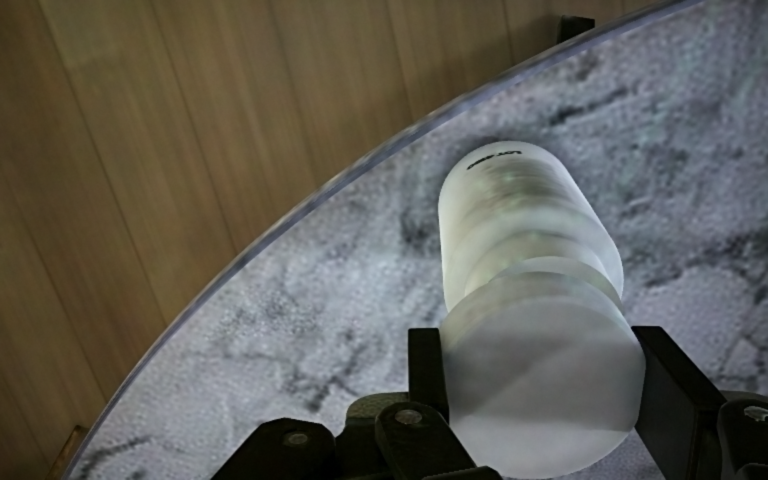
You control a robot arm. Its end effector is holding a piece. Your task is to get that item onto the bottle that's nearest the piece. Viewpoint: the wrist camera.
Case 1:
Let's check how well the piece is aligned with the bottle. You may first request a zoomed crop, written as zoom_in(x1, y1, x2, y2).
zoom_in(310, 130, 660, 480)
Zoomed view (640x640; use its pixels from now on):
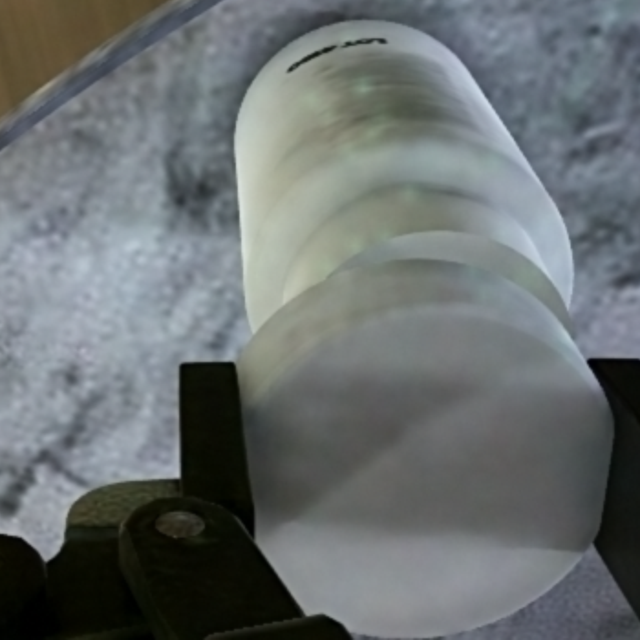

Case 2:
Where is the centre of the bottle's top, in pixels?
[430, 359]

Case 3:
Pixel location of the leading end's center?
[402, 425]

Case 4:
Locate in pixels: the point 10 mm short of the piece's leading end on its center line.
[418, 469]

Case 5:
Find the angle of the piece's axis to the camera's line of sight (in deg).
33°

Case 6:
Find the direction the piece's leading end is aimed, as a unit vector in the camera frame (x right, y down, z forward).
[0.00, -0.36, 0.93]

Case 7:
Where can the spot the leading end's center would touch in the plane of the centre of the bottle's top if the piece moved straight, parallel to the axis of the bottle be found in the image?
[379, 337]

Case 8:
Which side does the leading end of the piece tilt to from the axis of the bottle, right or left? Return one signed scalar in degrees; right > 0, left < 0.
-3

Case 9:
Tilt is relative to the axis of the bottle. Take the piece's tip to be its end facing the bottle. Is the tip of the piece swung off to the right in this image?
No.

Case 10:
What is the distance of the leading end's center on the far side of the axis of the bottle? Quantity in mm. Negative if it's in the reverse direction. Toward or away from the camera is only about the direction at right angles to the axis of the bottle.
-5.6

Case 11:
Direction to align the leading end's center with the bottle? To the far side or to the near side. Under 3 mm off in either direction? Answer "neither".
Far side
